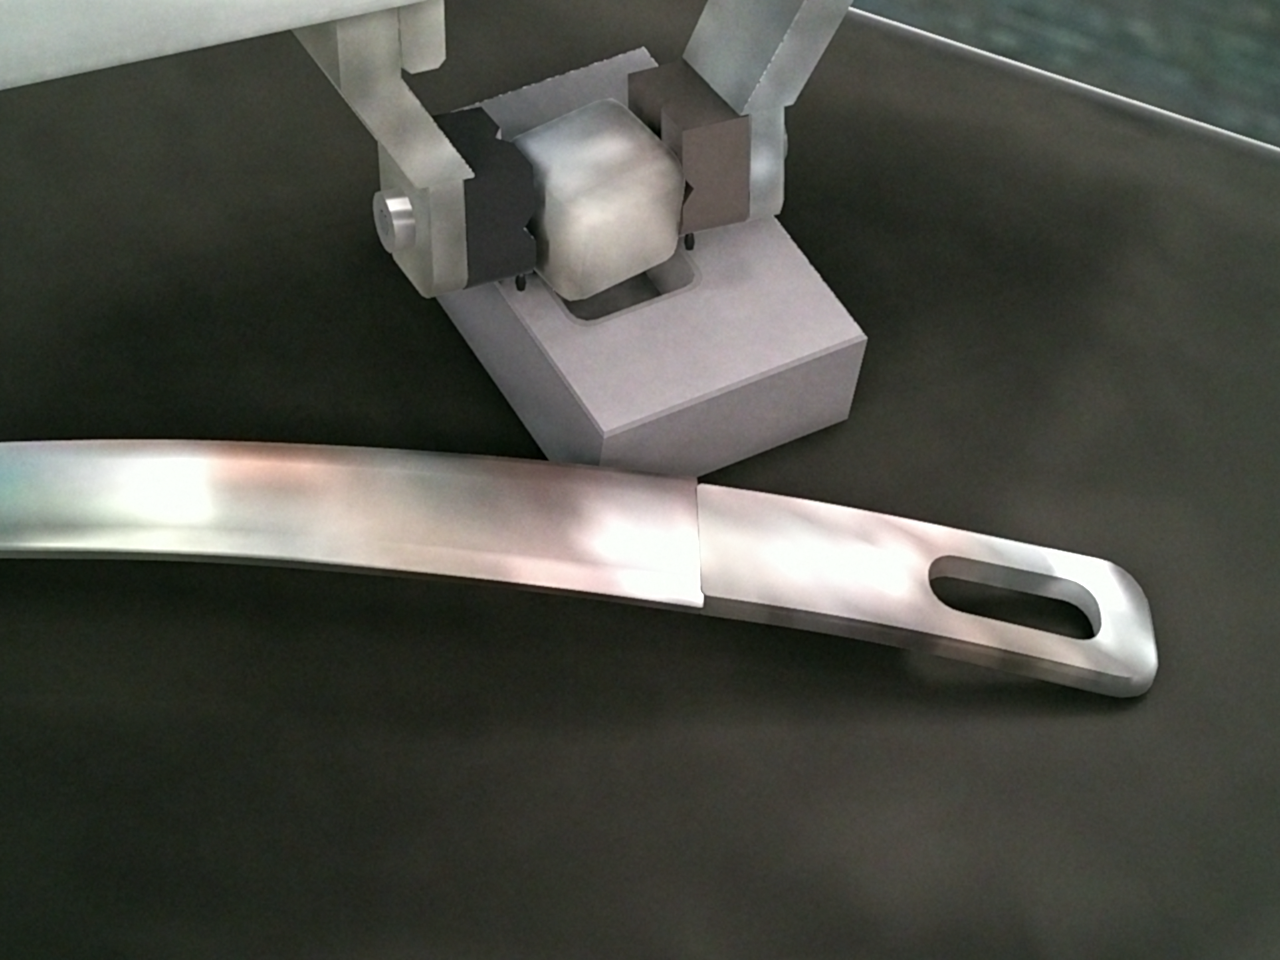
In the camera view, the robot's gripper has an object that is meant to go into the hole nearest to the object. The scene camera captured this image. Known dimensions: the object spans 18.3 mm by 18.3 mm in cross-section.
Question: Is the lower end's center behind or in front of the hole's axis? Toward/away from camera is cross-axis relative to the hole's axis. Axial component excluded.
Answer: in front
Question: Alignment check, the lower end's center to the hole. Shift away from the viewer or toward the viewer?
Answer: away
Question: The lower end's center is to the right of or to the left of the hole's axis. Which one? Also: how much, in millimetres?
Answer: left, 2.7 mm
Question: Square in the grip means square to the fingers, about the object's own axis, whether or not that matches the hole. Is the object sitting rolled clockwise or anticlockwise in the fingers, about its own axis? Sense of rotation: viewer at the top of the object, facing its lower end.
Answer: anticlockwise
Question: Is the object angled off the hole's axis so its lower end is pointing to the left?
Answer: no
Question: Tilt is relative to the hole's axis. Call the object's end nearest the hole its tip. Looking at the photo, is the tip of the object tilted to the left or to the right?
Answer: To the right.
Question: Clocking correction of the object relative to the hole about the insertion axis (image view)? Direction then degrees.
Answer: CW 6 deg
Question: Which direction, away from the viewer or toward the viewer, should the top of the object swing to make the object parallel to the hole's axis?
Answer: toward
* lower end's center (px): (585, 249)
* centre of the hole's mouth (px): (605, 254)
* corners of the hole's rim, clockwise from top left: (509, 228), (630, 185), (702, 281), (579, 325)
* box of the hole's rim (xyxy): [509, 185, 702, 325]
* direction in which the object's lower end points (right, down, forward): [-0.09, 0.67, 0.74]
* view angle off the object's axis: 46°
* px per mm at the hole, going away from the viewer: 5.6
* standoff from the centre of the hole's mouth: 4.3 mm
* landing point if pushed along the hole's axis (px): (582, 270)
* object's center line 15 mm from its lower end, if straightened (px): (598, 171)
